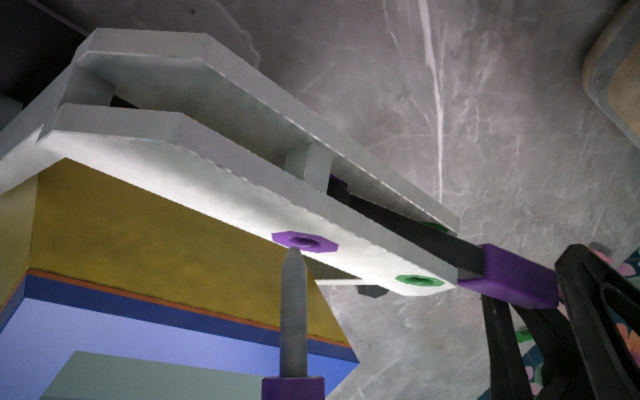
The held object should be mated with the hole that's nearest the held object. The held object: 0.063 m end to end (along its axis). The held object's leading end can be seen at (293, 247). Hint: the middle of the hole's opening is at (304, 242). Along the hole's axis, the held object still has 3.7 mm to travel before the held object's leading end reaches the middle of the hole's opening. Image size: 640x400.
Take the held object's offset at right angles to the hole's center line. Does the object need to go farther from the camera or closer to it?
Farther from the camera, by 8 mm.

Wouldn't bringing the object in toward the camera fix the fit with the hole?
No

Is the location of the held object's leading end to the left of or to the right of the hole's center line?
left

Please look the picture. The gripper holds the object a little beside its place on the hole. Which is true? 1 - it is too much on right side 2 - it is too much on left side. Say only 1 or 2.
2

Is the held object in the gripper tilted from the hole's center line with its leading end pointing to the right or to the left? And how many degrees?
10 degrees left

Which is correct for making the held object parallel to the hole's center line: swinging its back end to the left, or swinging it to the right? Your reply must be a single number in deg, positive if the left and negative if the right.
10

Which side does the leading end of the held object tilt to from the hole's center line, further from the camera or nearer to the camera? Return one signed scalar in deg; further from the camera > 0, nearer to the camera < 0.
-1

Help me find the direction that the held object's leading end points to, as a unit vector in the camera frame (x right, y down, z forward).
[-0.02, -0.95, 0.32]

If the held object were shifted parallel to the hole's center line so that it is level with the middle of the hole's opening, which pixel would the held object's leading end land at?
(296, 232)

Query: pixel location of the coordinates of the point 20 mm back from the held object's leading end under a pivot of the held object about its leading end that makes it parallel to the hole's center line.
(277, 335)
